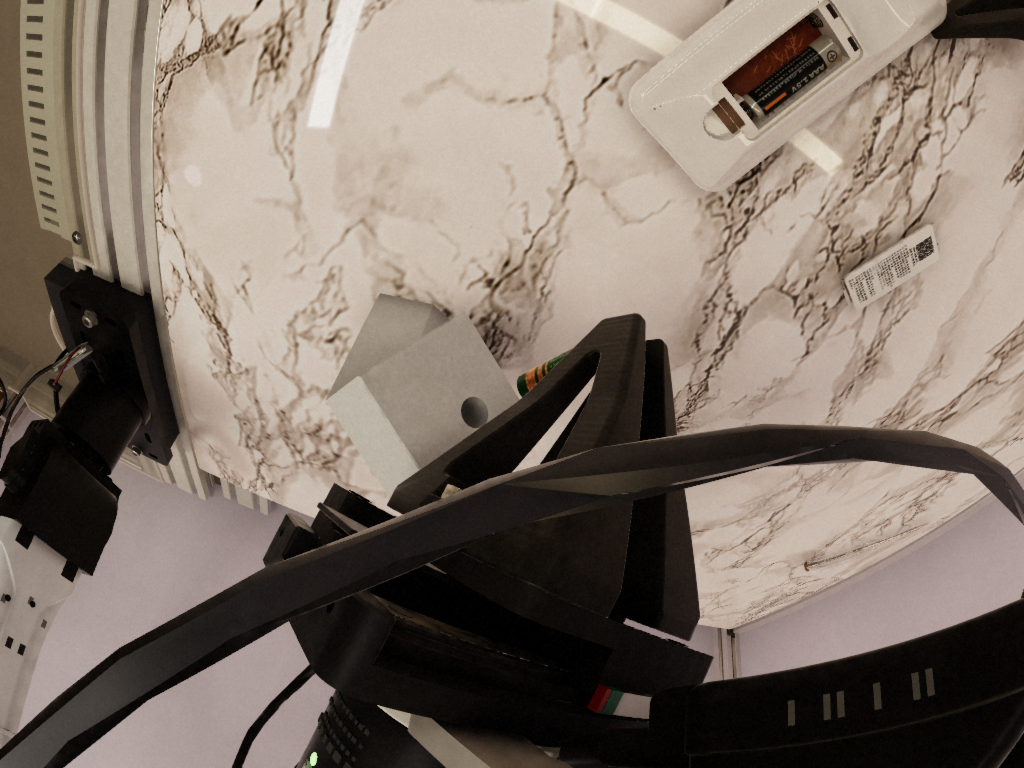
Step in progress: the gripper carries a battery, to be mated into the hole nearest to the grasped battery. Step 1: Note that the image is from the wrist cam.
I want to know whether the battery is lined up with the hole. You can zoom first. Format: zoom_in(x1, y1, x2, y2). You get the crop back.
zoom_in(430, 340, 550, 460)
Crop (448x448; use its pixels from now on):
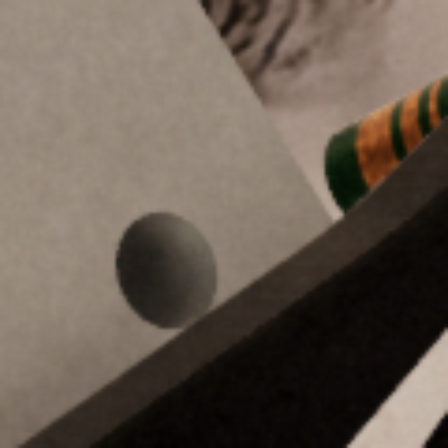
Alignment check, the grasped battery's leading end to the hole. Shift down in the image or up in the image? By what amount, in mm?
down, 1.7 mm
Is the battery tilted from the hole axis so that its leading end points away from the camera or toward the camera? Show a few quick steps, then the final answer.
If it were straight, the battery would be seen about 41° from end-on
It's seen about 52° from end-on
Its back end leans 52 - 41 = 11° away from the camera, so its leading end points toward the camera
Answer: toward
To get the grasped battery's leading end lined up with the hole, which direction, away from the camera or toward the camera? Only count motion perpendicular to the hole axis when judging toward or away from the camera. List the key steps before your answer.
Leading end at [355, 186], hole at [167, 270]
Gap along the axis ≈ 29.3 mm
Pushed straight in, it lands at [177, 249]
Its miss has a component of 16.6 px away from the camera
Scale that way ≈ 8.19 px/mm
Offset = 16.6 / 8.19 = 2.0 mm
Answer: toward
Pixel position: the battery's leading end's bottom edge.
[378, 239]
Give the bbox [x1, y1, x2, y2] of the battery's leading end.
[313, 132, 395, 240]
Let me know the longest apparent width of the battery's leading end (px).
115 px
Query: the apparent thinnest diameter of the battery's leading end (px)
71 px
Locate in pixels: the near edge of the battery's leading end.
[320, 196]
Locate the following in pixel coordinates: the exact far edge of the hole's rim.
[213, 254]
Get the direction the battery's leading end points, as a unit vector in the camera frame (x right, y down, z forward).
[-0.69, 0.35, 0.63]
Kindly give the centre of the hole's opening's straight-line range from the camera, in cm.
18.4 cm
